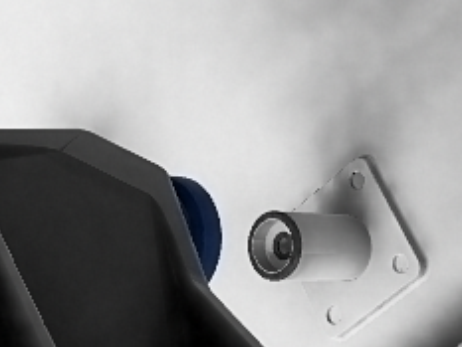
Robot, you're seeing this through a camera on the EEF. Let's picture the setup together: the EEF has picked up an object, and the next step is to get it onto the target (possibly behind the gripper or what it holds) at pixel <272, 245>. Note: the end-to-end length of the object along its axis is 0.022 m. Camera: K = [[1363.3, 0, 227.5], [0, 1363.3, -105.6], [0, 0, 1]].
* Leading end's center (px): [178, 239]
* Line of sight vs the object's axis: 43.3°
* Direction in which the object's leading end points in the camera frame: [0.66, 0.21, 0.72]
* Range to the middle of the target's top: 17.3 cm
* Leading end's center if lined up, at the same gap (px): [207, 244]
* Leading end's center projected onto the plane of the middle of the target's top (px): [243, 241]

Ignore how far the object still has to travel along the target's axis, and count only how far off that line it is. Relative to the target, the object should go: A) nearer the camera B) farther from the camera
A

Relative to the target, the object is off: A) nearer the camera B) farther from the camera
B

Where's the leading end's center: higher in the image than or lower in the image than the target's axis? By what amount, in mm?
Higher, 0.5 mm

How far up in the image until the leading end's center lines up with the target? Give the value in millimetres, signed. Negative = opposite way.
-0.5

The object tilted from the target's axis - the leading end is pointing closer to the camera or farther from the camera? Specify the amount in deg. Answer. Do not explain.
Closer, 0.3°

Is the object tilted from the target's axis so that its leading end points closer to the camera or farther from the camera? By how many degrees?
Closer, 0.3°
